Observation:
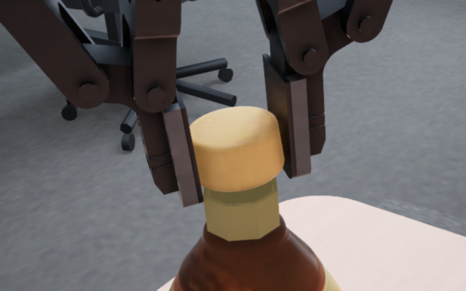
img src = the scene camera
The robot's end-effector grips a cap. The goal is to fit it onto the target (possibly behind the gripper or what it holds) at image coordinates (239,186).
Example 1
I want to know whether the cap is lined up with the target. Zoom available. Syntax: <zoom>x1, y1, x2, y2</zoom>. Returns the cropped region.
<zoom>180, 80, 320, 220</zoom>
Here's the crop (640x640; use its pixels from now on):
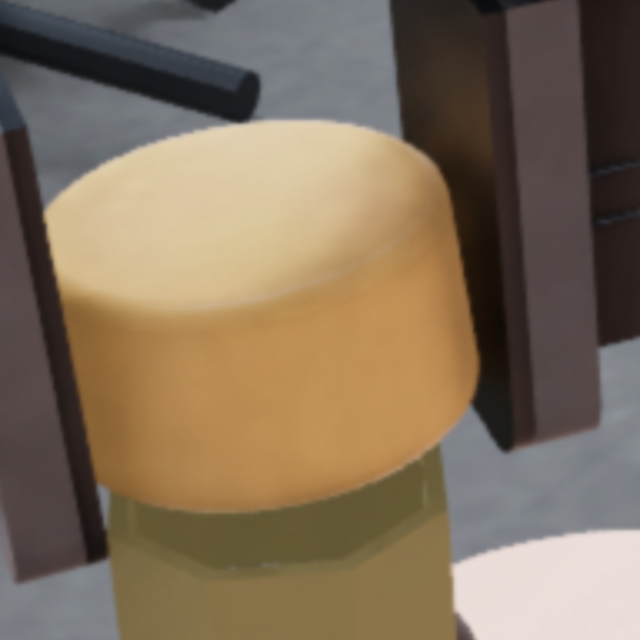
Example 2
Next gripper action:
Swing the cap's upper end 4° right, pivoting on its lower end. Move the cap 7.8 mm to the near side. Then guide it straight on.
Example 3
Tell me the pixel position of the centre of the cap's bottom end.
(269, 405)
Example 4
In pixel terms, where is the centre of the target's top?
(274, 486)
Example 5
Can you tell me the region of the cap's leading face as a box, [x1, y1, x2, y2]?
[60, 302, 480, 521]
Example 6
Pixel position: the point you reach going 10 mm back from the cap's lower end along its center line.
(249, 285)
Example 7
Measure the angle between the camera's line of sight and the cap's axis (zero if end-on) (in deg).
61°
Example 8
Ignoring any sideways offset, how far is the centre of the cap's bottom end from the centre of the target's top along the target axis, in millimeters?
2.3 mm
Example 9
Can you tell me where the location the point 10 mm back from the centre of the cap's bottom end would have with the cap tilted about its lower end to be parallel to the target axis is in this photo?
(257, 283)
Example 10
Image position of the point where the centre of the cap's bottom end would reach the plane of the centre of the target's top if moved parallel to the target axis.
(272, 432)
